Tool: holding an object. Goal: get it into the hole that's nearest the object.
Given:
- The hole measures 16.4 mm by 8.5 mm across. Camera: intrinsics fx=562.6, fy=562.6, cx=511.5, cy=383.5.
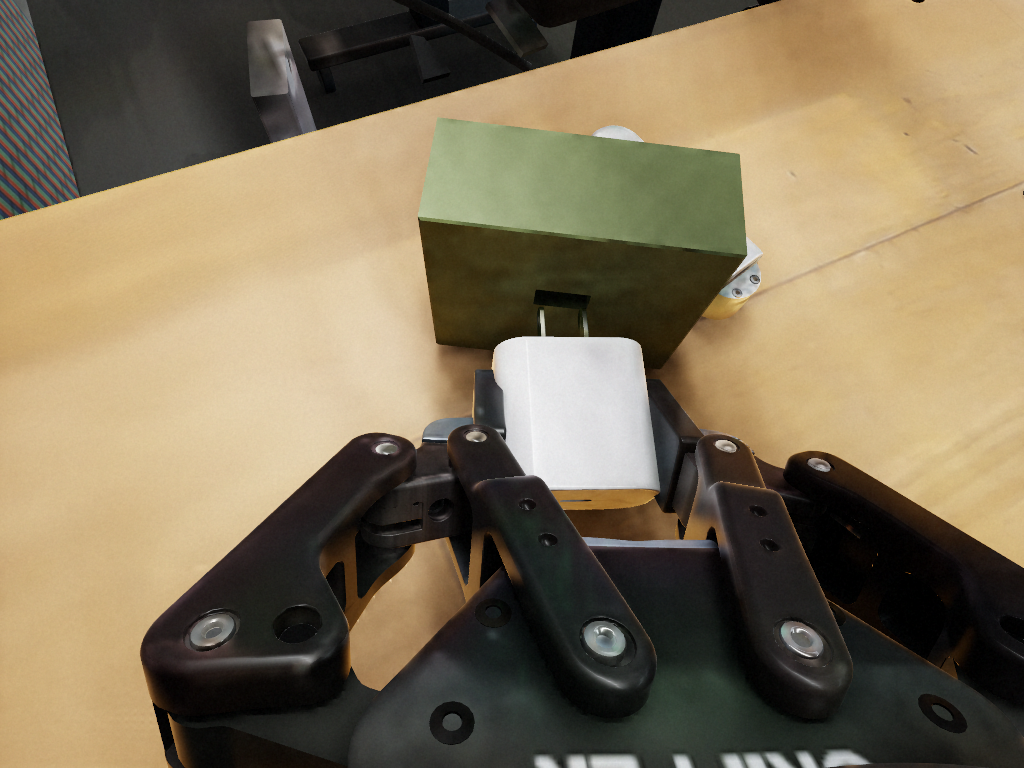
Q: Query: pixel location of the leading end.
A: (560, 309)

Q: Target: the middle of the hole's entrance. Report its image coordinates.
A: (561, 300)

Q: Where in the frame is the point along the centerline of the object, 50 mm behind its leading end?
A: (573, 471)

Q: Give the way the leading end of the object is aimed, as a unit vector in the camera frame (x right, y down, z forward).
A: [-0.03, -0.92, 0.39]

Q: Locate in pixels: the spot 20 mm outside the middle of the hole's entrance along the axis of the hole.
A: (557, 360)

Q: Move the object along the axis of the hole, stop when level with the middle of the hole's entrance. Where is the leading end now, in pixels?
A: (561, 305)

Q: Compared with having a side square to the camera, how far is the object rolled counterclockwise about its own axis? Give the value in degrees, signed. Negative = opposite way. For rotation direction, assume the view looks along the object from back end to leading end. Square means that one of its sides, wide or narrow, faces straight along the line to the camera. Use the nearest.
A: -11.7

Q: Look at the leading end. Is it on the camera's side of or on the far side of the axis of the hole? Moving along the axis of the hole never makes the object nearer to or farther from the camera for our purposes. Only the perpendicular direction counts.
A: Far side

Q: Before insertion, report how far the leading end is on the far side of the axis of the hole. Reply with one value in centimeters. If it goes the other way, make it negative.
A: 0.3

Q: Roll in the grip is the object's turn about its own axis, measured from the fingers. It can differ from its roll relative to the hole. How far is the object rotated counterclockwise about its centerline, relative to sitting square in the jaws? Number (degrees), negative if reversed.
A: 1.5

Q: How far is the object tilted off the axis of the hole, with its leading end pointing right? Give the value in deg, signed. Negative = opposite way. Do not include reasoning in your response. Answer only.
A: -7.5

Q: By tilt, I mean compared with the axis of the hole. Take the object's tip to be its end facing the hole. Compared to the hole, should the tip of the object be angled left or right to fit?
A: Right.

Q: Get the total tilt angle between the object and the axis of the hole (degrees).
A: 7.5°
